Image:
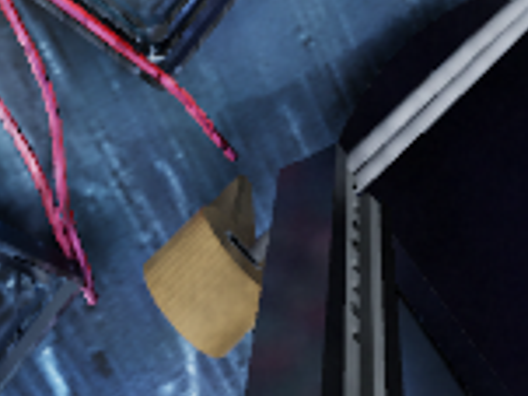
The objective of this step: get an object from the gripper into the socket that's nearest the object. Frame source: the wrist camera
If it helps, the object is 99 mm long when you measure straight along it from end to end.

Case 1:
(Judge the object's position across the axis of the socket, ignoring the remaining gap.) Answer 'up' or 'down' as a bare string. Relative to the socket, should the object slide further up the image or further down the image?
up
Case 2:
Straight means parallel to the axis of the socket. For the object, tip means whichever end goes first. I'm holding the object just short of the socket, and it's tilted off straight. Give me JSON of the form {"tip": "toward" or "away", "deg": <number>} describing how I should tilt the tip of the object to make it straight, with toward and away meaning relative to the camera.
{"tip": "toward", "deg": 4}
